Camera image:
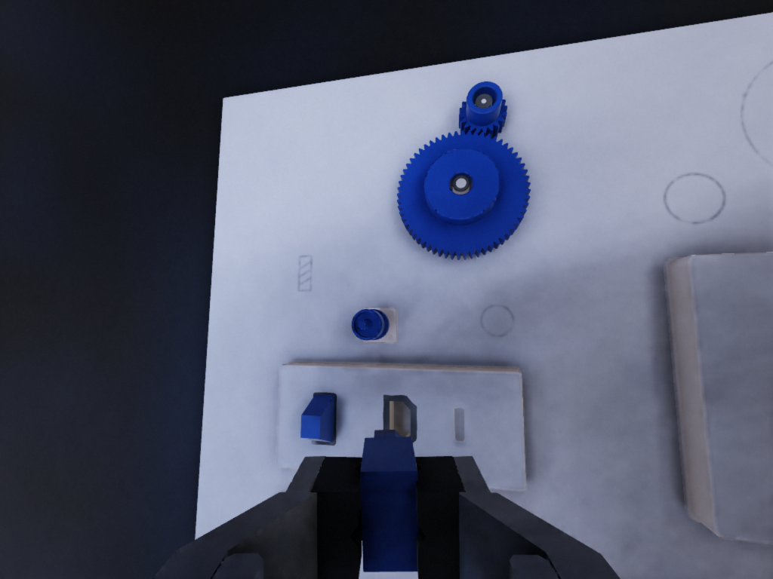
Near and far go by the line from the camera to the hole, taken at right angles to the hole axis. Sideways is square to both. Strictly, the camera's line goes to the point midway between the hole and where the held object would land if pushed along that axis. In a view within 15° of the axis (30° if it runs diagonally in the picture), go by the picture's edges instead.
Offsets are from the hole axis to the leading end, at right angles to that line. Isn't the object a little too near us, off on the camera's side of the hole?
Yes

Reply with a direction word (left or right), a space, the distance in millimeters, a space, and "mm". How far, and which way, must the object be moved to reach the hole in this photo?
left 3.0 mm

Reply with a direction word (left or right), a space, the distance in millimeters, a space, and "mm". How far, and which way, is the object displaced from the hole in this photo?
right 3.0 mm

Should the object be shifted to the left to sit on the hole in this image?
Yes

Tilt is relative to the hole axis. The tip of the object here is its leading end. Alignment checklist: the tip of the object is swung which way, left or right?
left

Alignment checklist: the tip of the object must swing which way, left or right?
right

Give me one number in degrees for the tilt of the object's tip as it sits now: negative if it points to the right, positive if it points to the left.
+13°
